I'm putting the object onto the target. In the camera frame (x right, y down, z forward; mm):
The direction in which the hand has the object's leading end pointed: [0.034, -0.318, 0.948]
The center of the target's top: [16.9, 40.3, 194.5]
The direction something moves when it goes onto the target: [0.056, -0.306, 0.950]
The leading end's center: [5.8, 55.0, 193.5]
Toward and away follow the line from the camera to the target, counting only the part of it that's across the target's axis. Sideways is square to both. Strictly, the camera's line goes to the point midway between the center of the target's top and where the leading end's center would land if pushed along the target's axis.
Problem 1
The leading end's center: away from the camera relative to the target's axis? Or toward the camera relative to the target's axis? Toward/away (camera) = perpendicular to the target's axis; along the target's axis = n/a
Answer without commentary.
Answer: Away

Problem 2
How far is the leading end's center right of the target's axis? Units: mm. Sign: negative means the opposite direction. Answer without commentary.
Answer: -11.0

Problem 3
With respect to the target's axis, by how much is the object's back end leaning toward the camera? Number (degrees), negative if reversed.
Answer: -0.7

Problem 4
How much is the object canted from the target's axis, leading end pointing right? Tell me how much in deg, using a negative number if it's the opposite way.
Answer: -1.2
